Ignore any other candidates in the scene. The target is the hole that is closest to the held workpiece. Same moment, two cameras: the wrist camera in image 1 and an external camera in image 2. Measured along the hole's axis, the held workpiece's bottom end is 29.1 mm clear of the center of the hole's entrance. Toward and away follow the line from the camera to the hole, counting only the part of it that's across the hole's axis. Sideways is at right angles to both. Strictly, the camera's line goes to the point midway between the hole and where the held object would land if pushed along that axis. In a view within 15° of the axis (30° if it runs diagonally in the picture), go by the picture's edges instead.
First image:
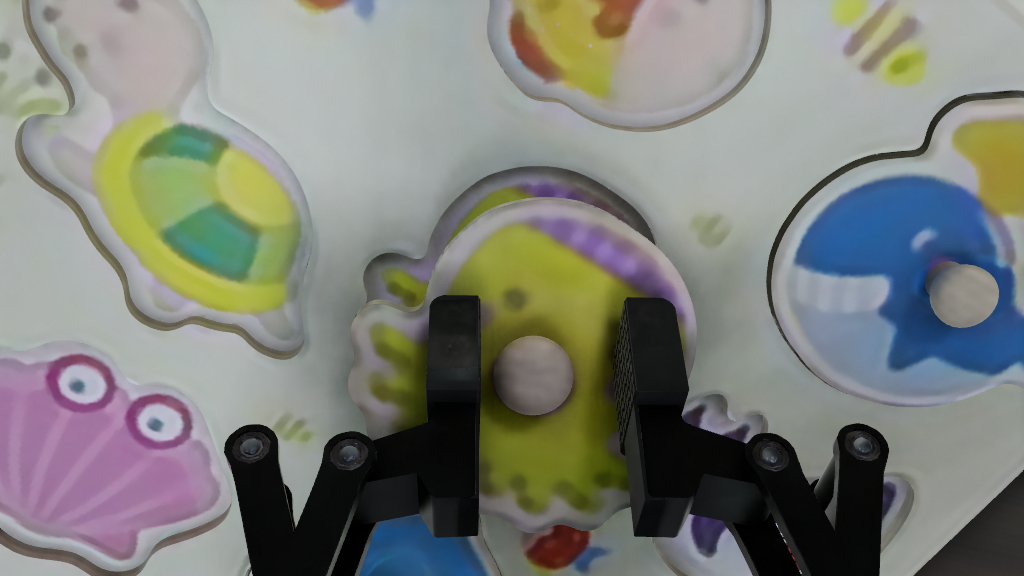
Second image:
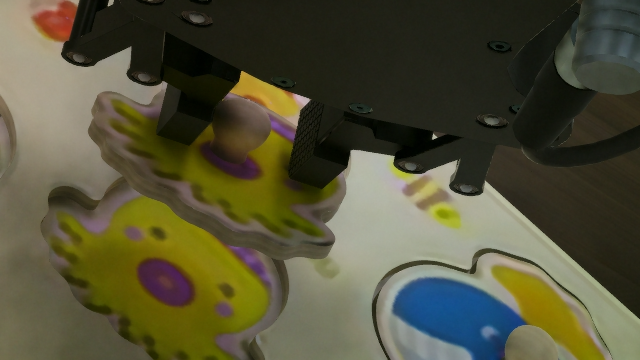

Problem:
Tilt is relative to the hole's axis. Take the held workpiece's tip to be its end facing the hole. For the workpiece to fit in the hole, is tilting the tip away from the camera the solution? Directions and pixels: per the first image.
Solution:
No
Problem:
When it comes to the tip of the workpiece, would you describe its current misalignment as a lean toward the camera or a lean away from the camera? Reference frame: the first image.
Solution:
Away
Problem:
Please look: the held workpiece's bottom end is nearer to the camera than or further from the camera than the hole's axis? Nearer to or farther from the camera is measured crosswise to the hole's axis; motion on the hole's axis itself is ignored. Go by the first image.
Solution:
Nearer
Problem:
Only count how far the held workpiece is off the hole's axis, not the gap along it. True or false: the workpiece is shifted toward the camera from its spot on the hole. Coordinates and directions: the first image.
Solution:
True
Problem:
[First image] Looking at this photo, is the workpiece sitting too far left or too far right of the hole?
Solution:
It's sitting too far left.
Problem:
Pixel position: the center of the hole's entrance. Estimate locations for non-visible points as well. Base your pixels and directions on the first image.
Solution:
(518,314)
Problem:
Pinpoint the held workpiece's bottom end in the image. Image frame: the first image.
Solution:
(526,373)
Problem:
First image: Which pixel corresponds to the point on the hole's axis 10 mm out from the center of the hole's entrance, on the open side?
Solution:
(523,337)
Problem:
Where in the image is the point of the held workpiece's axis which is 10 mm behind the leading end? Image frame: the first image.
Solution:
(530,390)
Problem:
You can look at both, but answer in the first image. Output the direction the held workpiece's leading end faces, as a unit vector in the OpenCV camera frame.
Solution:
[-0.05, -0.20, 0.98]
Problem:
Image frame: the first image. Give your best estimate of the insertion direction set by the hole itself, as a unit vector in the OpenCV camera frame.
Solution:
[-0.10, -0.42, 0.90]
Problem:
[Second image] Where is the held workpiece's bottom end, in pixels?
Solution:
(221,172)
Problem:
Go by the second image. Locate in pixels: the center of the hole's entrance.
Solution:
(171,268)
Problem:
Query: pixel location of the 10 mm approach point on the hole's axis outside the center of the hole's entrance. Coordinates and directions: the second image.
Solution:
(190,240)
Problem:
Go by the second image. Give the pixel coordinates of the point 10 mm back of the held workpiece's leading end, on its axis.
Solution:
(239,134)
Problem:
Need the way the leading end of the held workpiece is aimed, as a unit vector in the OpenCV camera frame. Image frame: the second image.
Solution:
[-0.40, 0.79, 0.46]
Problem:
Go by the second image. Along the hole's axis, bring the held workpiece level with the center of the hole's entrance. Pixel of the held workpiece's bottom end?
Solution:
(166,255)
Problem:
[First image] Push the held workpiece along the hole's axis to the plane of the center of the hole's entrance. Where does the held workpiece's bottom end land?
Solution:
(510,300)
